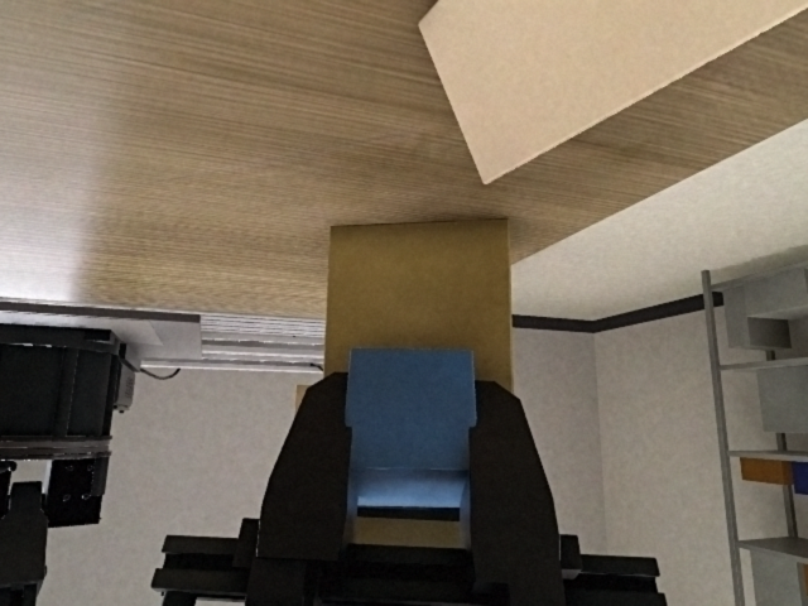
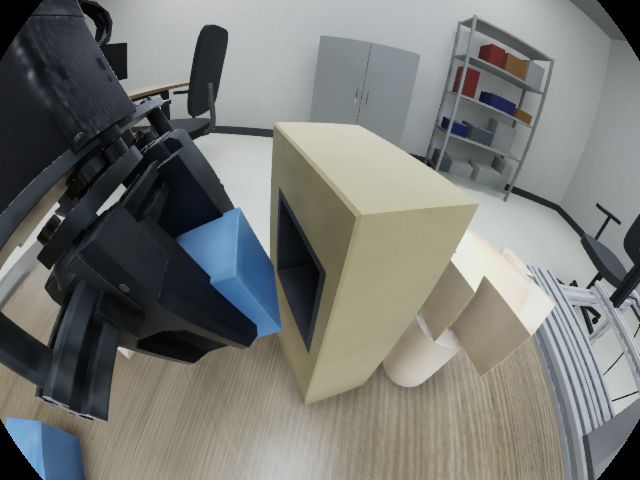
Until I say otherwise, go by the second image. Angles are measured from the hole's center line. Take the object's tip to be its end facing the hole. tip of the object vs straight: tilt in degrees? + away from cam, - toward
-23°

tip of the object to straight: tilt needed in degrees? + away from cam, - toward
+23°

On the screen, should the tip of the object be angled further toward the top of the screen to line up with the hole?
No

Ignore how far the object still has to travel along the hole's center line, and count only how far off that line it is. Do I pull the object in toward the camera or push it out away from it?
Pull it in toward the camera, 2 mm.

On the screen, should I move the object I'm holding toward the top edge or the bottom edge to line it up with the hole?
bottom

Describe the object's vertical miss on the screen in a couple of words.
Too far up
